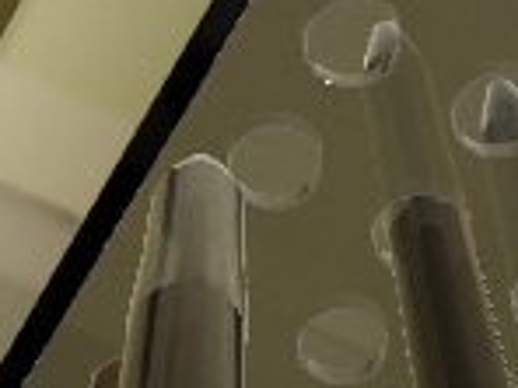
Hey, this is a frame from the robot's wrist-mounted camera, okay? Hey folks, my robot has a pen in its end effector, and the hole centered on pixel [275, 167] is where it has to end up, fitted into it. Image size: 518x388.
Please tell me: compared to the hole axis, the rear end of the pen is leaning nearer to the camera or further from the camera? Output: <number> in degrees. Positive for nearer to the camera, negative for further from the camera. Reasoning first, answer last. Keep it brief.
If it were straight, the pen would be seen about 31° from end-on
It's seen about 16° from end-on
Its rear end leans 31 - 16 = 15° nearer to the camera, so its leading end points further from the camera
Answer: 15
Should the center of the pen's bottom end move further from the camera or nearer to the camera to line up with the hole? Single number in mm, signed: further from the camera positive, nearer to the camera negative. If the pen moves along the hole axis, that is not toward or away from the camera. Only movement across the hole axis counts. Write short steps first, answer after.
Leading end at (201, 166), hole at (275, 167)
Gap along the axis ≈ 4.0 mm
Pushed straight in, it lands at (202, 149)
Its miss has a component of 15.6 px nearer to the camera
Scale that way ≈ 7.07 px/mm
Offset = 15.6 / 7.07 = 2.2 mm
Answer: 2.2
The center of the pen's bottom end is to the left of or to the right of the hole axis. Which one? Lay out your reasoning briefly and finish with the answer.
Leading end at (201, 166), hole at (275, 167)
Gap along the axis ≈ 4.0 mm
Pushed straight in, it lands at (202, 149)
Its miss has a component of 73.2 px to the left
Scale that way ≈ 8.18 px/mm
Offset = 73.2 / 8.18 = 8.9 mm
Answer: Left
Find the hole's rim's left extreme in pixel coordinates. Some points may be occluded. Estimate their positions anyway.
(230, 166)
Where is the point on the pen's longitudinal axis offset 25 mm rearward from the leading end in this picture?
(195, 232)
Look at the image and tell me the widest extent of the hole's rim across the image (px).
89
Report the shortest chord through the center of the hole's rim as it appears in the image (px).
76
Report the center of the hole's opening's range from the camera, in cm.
21.5 cm
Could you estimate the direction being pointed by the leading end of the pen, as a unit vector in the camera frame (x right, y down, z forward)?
[0.00, -0.17, 0.99]
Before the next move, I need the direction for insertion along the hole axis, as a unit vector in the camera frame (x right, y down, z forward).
[0.01, -0.41, 0.91]
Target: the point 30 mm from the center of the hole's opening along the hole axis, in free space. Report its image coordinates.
(276, 312)
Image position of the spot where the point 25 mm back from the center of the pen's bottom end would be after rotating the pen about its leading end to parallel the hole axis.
(193, 287)
